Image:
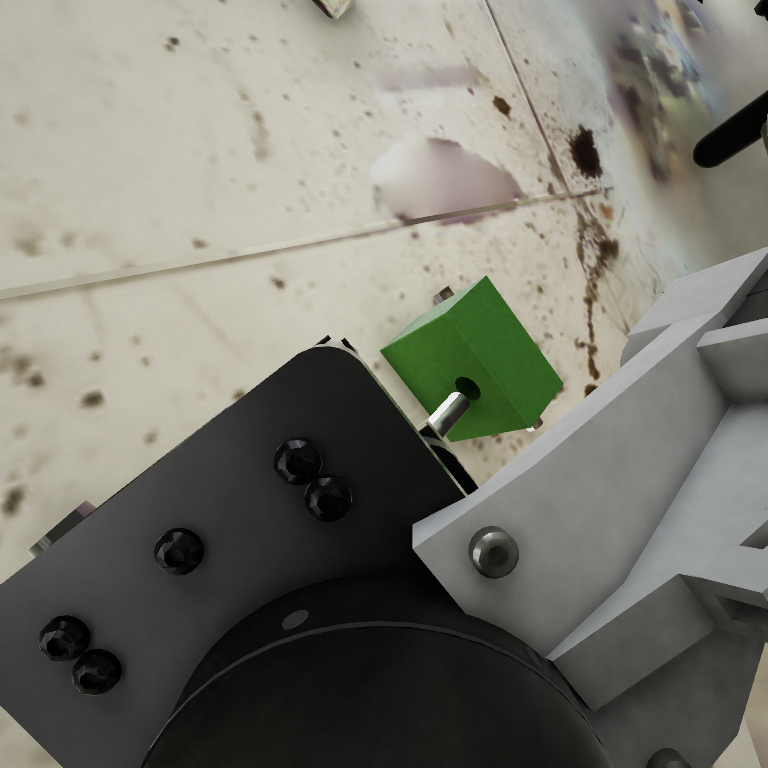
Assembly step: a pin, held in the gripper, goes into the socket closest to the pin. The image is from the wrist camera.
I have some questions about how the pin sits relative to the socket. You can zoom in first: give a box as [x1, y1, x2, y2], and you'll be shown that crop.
[410, 350, 510, 450]
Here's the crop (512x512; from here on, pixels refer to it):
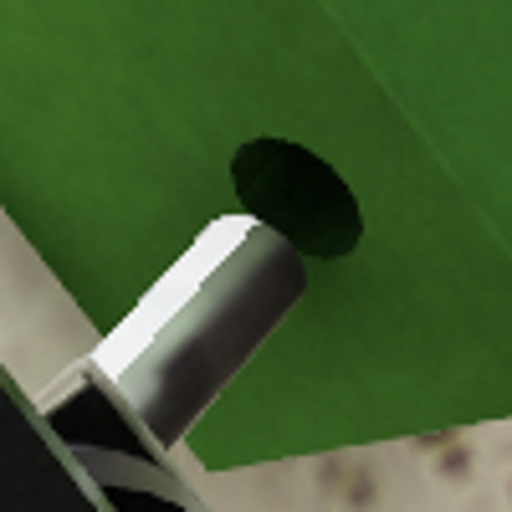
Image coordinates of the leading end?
[256, 261]
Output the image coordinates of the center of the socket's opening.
[295, 198]
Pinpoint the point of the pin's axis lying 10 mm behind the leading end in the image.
[189, 337]
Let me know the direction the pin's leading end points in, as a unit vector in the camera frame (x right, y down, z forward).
[0.60, -0.56, 0.57]
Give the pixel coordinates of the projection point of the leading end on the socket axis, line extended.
[285, 210]
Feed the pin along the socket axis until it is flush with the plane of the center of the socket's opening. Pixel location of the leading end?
[266, 250]
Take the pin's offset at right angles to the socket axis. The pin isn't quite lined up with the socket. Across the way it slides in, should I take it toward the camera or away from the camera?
toward
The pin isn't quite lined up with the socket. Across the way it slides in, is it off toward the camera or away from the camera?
away
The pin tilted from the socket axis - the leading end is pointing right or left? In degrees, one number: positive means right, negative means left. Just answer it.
0
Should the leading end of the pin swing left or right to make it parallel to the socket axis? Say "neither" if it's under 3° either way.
neither
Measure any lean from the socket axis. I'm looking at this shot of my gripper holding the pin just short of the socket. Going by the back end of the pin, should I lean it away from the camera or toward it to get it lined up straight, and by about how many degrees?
Away from the camera, 4°
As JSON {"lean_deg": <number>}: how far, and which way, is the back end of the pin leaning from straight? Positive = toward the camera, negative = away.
{"lean_deg": 4}
